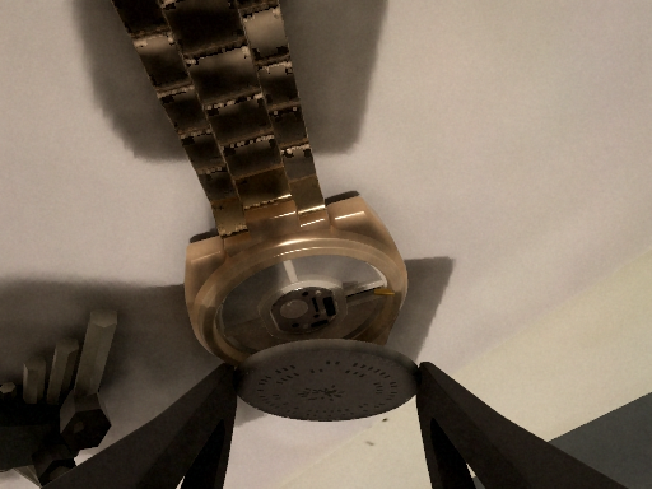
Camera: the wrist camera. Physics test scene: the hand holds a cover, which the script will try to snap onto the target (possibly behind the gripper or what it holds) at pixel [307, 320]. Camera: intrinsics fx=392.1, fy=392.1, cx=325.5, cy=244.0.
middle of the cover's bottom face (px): (327, 383)
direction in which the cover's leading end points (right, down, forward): [-0.01, -0.74, 0.67]
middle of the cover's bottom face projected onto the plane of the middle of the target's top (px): (322, 363)
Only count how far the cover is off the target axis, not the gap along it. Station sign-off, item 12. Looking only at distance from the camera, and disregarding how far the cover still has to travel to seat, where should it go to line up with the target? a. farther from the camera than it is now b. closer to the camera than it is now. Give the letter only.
b
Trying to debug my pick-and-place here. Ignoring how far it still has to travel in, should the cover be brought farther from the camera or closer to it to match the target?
Closer
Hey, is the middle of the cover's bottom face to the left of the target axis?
no
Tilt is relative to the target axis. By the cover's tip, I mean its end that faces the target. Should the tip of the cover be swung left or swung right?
It should be swung left.
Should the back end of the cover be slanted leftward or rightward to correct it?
It should be slanted rightward.
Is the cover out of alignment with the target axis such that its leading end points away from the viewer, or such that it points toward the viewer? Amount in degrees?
toward, 2 degrees
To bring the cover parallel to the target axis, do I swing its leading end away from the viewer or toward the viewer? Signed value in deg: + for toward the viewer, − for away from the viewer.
-2
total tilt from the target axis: 13 degrees
